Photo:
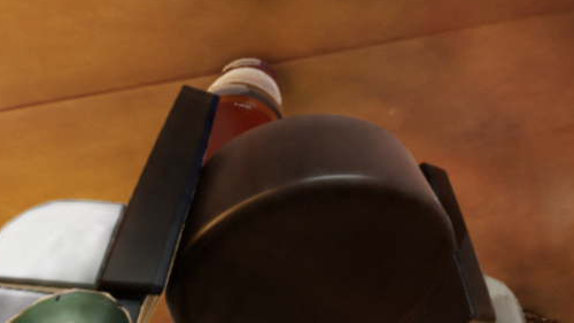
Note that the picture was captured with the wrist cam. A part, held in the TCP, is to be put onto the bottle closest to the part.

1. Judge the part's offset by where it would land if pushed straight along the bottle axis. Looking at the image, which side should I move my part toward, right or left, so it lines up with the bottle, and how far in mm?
Left, 23.3 mm
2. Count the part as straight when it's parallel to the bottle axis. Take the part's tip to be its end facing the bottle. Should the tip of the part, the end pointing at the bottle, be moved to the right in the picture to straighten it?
Yes
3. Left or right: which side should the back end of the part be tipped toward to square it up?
Left
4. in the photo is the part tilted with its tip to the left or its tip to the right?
left
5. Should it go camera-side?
No.
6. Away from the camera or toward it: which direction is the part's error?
Toward the camera.
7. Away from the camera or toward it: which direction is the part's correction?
Away from the camera.
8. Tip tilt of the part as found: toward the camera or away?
As found, the tip is tilted 12° toward the camera.
